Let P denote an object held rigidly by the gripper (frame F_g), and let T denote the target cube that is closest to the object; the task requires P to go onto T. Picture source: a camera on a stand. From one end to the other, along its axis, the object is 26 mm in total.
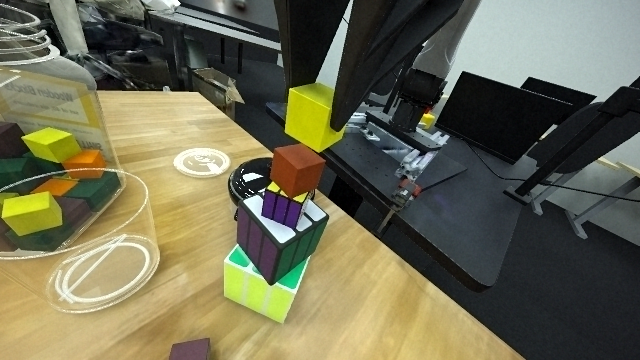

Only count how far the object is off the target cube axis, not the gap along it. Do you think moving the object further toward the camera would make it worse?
Yes
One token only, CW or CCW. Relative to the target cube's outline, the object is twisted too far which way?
CCW
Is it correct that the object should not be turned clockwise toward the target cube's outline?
No
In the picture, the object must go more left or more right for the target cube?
More left
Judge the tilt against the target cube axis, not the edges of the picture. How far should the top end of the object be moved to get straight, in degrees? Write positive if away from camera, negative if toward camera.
+6°
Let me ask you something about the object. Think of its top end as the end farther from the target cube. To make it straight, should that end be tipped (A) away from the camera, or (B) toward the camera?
A
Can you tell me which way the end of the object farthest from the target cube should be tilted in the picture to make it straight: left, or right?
Right
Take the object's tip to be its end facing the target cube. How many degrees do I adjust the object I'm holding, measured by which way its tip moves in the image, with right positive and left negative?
-3°
